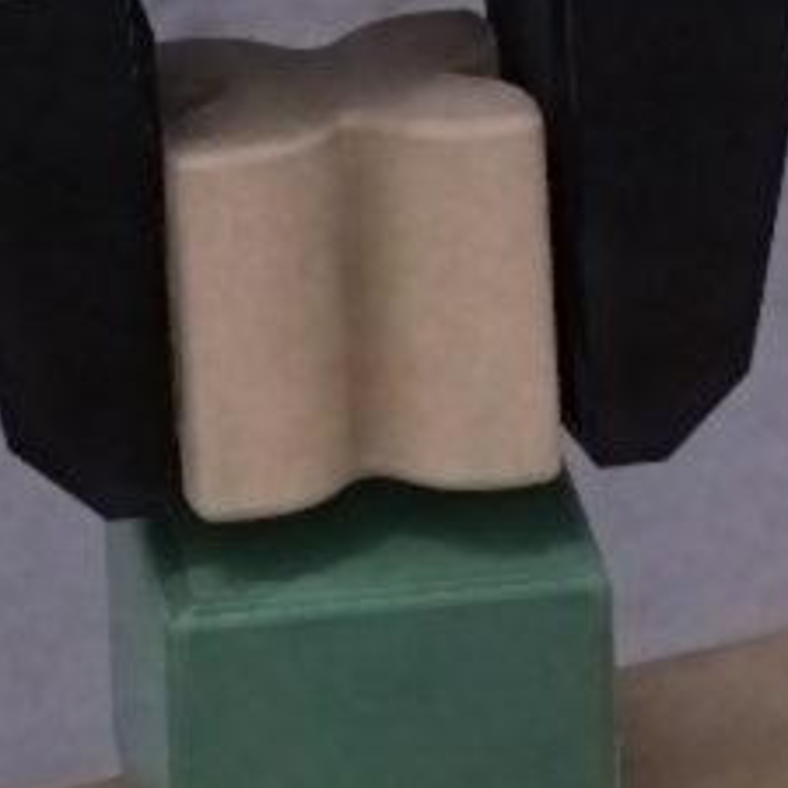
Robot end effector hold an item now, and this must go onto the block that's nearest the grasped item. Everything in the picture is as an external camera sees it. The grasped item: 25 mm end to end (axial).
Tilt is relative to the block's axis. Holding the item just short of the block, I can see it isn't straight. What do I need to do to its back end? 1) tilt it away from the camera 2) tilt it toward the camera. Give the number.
2
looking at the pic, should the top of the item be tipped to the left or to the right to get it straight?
right
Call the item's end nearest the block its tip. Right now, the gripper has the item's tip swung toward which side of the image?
Right
